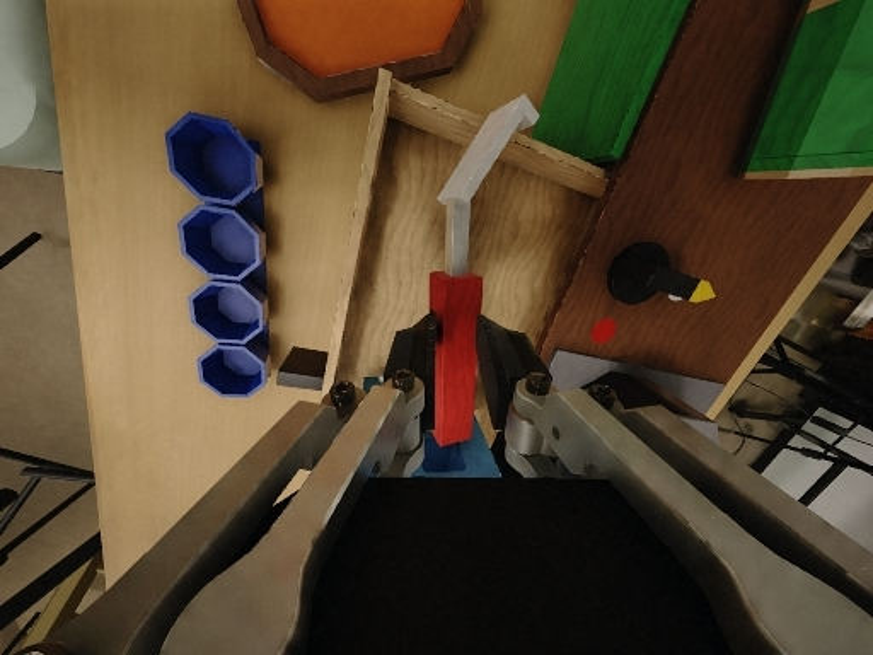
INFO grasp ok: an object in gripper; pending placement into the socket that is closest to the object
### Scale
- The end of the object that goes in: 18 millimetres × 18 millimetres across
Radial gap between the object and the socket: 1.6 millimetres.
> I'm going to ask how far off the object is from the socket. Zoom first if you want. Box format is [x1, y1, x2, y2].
[310, 270, 560, 520]
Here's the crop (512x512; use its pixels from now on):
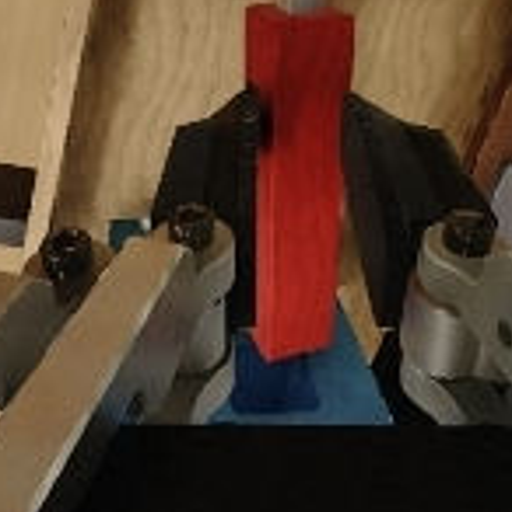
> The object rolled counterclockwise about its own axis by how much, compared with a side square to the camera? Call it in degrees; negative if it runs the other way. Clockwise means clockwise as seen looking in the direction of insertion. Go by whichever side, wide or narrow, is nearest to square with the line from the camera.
24
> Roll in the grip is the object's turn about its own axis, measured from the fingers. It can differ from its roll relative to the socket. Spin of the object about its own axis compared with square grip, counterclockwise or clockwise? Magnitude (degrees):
21° counterclockwise
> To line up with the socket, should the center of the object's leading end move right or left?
Left
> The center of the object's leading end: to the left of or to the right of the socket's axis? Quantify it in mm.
2 mm right
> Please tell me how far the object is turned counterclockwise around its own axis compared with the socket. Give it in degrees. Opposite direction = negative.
11
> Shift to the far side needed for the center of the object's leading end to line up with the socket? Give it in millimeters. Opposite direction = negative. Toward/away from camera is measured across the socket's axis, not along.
-9
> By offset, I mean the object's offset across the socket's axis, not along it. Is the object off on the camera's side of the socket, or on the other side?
the other side
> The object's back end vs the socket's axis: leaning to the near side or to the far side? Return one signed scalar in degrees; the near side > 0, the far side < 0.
1
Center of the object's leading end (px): [286, 332]
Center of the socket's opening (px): [269, 376]
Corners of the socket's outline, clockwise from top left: [221, 346], [301, 344], [323, 411], [231, 415]
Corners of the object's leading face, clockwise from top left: [240, 317], [304, 302], [334, 348], [265, 367]
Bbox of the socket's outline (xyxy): [221, 344, 323, 415]
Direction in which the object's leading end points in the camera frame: [-0.01, 0.93, 0.37]
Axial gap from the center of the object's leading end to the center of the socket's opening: 7 mm
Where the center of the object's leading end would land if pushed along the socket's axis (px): [282, 352]
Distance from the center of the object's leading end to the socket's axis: 9 mm
